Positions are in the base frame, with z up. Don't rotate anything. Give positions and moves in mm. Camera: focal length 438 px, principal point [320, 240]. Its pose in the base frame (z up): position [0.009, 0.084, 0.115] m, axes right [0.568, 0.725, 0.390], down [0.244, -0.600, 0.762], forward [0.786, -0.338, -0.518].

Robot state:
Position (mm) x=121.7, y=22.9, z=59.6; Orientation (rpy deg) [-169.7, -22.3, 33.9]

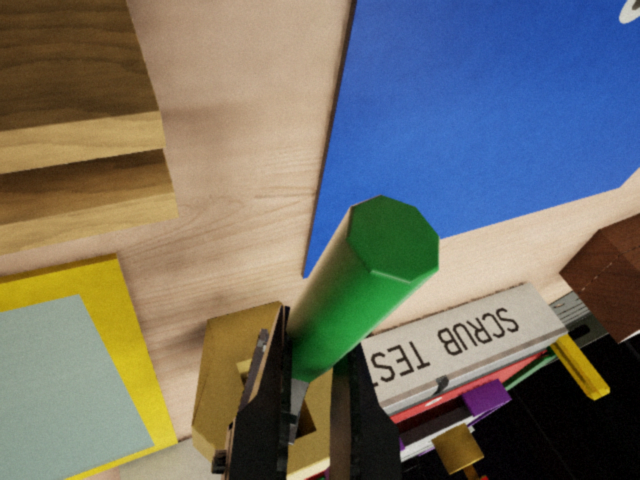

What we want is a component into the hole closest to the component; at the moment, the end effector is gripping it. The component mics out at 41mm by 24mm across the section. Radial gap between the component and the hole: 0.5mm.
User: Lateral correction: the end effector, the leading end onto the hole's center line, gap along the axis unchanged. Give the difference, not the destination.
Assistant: x=4.1, y=3.4, z=-3.9
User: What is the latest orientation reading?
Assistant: [-169.7, -22.3, 33.9]
